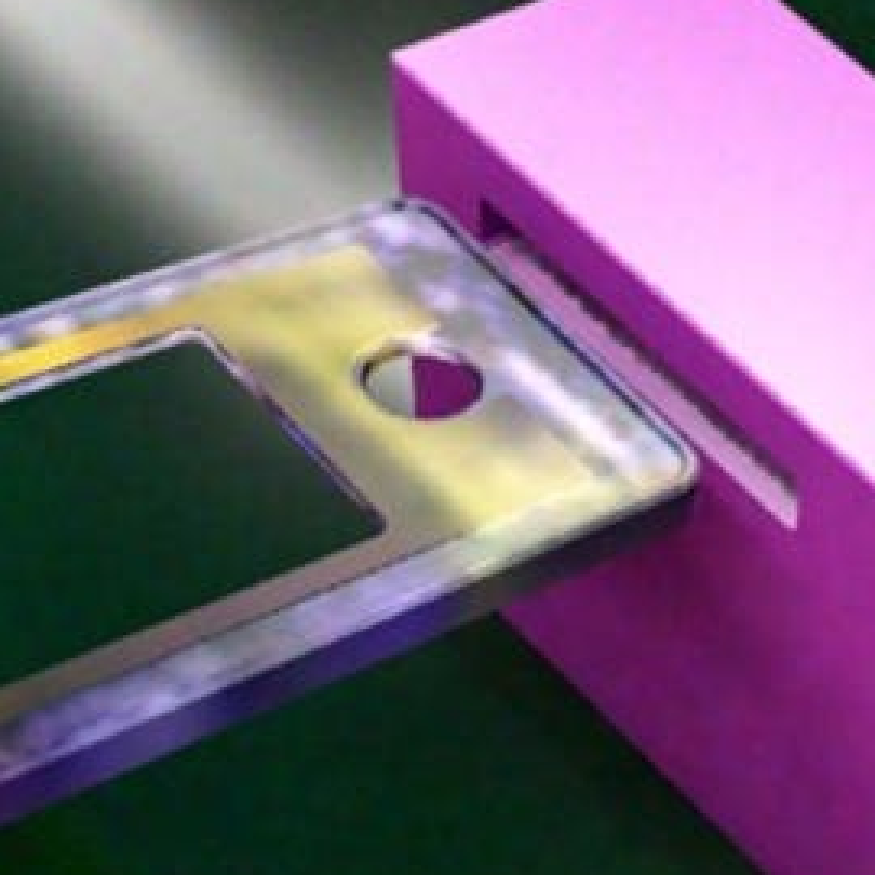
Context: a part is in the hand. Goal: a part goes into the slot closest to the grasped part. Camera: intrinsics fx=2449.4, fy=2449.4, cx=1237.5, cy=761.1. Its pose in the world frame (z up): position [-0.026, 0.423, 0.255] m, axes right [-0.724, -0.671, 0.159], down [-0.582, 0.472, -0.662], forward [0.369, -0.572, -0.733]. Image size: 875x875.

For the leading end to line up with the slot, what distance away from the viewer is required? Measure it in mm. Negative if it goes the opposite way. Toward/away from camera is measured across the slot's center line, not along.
-1
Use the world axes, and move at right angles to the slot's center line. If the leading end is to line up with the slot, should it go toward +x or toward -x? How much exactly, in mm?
-x, 4 mm
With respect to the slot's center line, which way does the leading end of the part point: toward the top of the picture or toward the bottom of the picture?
Down
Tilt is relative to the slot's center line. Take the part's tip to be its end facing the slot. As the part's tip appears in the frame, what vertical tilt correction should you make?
Tip tilted up
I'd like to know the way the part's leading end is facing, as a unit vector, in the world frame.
[-0.03, -1.00, -0.06]
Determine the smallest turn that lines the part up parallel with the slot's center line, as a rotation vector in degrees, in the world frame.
[-3, 0, 2]
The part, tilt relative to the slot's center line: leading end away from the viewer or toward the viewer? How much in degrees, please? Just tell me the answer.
Away, 1°
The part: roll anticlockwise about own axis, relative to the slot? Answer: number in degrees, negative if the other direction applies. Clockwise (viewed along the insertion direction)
0
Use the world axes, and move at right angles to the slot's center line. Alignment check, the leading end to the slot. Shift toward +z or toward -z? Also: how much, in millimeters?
-z, 2 mm
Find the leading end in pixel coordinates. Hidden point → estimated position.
(566, 346)
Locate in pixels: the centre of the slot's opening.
(633, 360)
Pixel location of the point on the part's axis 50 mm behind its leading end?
(107, 516)
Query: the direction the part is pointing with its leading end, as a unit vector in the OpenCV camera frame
[0.68, -0.42, 0.60]
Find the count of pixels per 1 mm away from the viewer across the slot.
4.4
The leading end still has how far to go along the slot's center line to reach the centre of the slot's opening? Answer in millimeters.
6 mm
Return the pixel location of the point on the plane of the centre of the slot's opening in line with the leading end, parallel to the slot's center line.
(609, 326)
